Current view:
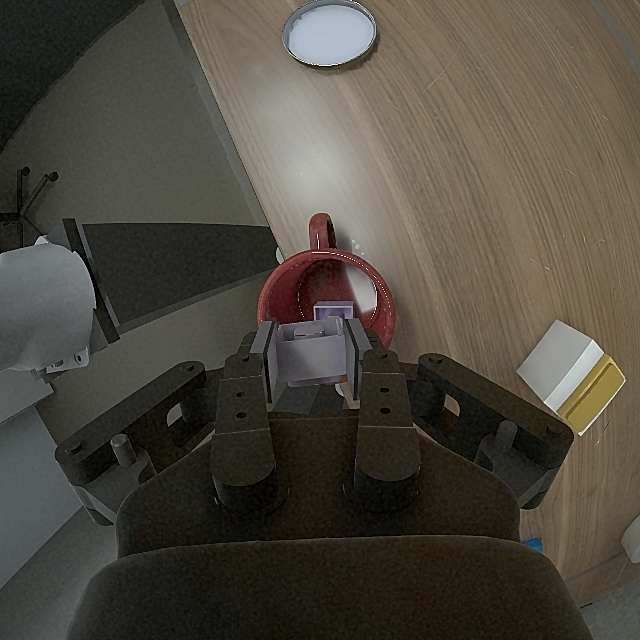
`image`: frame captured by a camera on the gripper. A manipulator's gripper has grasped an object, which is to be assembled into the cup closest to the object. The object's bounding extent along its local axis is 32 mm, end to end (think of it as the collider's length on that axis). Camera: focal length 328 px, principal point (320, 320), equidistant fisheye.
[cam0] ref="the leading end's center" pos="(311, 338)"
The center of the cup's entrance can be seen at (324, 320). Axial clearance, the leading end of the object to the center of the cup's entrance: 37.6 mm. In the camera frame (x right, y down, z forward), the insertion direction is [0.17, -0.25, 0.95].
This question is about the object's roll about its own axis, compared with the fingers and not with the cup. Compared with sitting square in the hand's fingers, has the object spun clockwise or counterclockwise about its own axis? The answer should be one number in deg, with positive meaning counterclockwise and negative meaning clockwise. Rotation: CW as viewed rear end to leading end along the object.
6
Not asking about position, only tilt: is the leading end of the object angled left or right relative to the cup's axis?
Left
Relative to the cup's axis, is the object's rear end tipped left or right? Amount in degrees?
Right, 12 degrees
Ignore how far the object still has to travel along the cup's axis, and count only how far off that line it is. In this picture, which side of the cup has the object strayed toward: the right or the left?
It has strayed toward the left.
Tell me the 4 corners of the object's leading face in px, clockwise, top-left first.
(279, 324), (338, 317), (342, 350), (284, 358)
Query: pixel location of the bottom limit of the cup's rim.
(323, 378)
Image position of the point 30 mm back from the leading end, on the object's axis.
(311, 358)
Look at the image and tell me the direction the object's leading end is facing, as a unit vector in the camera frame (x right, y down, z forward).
[-0.04, -0.25, 0.97]
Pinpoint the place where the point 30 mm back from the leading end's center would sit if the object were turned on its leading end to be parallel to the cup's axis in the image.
(298, 357)
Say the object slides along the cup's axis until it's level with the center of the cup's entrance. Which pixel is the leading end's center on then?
(322, 320)
